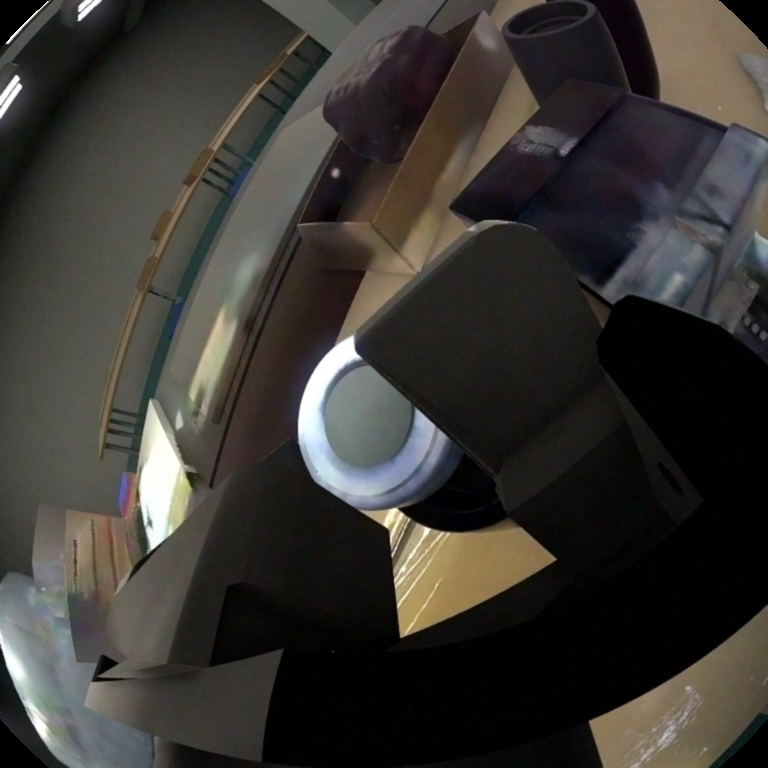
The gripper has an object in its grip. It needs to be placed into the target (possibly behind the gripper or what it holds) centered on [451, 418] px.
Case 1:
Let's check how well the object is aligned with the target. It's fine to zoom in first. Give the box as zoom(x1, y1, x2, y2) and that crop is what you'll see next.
zoom(260, 230, 640, 610)
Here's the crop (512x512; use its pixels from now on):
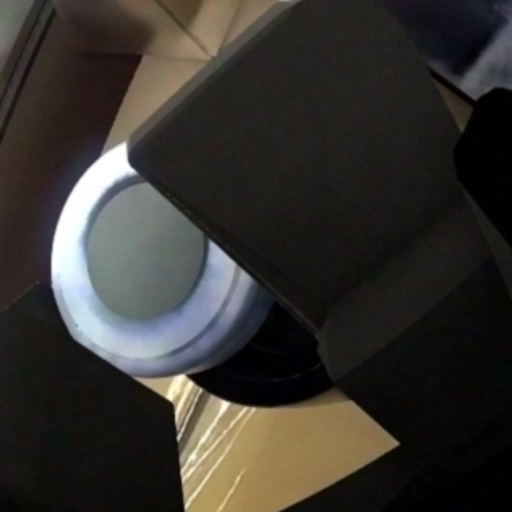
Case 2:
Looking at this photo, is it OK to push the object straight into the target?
No. Tilt the object's back end 10 degrees away from the viewer, pivoting on its leading end. Shift the object 7 mm toward the top of the picture and 21 mm toward the viewer. Then slide it straight in.
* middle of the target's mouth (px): [257, 253]
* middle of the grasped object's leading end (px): [171, 258]
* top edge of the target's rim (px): [290, 133]
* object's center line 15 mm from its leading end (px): [138, 249]
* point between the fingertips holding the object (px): [135, 227]
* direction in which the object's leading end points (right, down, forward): [0.51, 0.23, 0.83]
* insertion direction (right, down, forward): [0.64, 0.25, 0.73]
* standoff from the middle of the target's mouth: 6 mm
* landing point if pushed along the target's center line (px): [185, 262]
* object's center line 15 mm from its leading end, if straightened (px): [131, 247]
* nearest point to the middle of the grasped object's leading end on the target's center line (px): [245, 249]
